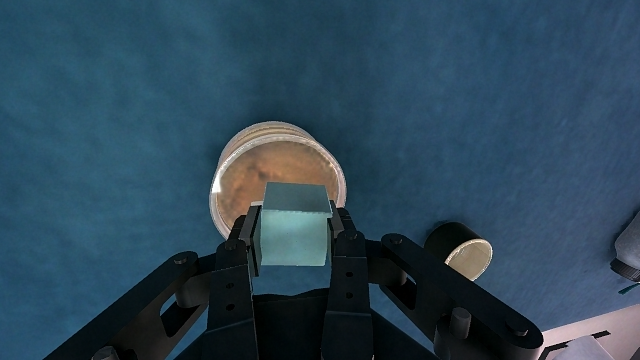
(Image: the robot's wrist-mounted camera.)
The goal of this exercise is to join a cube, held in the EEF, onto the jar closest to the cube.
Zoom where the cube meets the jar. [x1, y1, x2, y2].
[150, 90, 410, 350]
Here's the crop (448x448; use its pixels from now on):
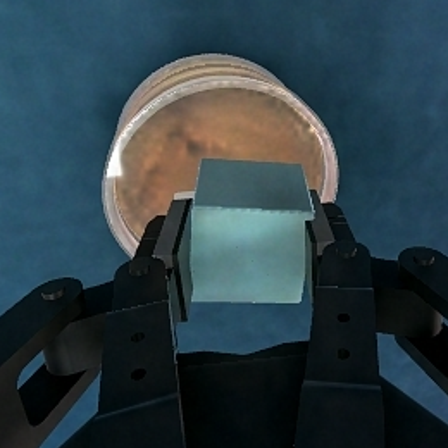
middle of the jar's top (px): (228, 194)
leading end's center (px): (248, 203)
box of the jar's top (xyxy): [103, 78, 339, 289]
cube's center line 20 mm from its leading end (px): (249, 237)
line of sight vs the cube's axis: 33.0°
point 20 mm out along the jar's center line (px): (236, 221)
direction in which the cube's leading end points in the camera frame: [-0.10, -0.45, 0.89]
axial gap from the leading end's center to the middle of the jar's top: 7.9 mm
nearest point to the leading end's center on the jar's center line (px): (231, 204)
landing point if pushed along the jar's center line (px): (244, 193)

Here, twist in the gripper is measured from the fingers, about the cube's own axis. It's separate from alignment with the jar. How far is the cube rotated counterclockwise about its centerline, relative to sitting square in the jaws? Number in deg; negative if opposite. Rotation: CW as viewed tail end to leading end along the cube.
-8.1

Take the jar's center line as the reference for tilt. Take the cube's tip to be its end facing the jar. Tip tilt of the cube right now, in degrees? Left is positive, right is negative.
-10.0°

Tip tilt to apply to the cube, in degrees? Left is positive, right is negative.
+10.0°

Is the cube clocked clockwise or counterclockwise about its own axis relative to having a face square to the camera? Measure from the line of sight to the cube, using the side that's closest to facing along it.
clockwise

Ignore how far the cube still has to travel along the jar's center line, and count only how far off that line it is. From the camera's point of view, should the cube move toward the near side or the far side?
Toward the near side.

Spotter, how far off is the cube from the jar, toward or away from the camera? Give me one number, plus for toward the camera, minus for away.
-2.1 mm
